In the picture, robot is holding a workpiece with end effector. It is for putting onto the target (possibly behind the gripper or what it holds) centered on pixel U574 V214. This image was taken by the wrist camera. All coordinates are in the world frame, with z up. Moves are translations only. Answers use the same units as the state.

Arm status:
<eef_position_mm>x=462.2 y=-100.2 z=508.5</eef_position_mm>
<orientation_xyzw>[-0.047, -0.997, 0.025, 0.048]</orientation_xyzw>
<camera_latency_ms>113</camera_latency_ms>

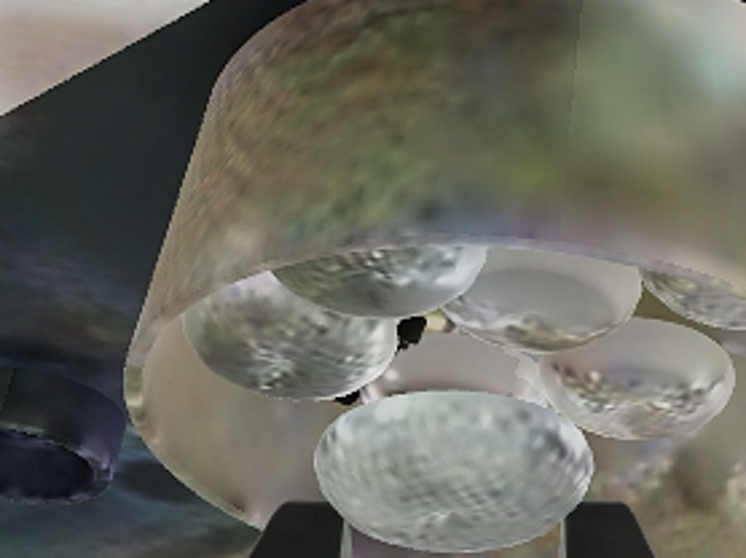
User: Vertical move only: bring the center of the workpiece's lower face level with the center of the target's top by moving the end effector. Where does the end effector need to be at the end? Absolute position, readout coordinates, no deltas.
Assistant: x=462.2 y=-100.2 z=488.6
